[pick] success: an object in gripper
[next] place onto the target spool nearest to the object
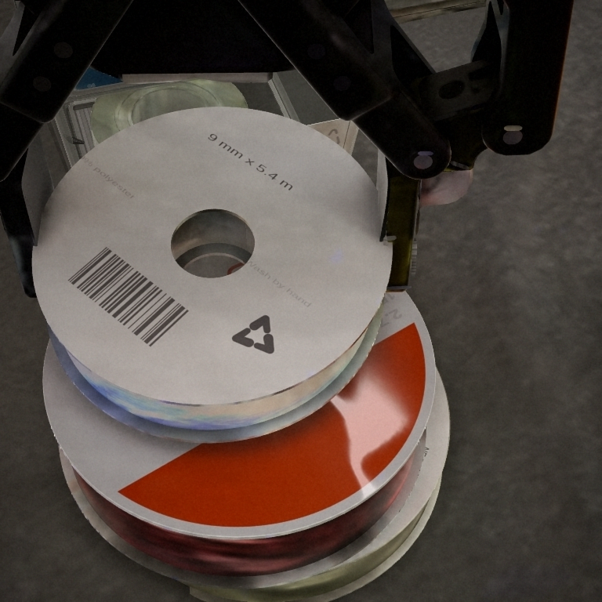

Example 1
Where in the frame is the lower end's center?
(215, 288)
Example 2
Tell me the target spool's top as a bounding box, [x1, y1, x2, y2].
[42, 218, 434, 535]
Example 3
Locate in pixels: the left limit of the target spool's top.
(41, 368)
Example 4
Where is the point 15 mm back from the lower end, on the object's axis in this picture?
(211, 253)
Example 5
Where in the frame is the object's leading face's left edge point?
(45, 298)
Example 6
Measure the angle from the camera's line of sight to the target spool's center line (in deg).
37 deg
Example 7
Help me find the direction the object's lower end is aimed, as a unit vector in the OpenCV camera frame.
[0.00, 0.53, 0.85]
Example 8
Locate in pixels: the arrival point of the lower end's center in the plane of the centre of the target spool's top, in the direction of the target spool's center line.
(218, 333)
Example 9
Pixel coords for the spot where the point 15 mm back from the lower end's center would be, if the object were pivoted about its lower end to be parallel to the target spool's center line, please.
(213, 246)
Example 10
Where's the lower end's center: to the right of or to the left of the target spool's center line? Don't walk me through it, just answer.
Left
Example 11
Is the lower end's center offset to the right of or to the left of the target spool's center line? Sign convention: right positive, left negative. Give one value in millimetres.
-5.5
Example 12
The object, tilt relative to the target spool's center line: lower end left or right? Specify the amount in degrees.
Right, 2 deg
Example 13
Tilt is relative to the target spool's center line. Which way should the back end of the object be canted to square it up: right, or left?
It should be canted right.
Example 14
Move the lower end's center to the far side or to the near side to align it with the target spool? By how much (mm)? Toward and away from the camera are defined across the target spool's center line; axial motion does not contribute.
Near side, 8.7 mm
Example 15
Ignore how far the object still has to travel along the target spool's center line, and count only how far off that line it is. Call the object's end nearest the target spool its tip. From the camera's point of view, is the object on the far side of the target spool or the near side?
The far side
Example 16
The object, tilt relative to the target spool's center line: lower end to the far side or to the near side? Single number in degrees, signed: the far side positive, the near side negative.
8
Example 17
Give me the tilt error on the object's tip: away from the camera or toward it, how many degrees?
Away from the camera, 8°
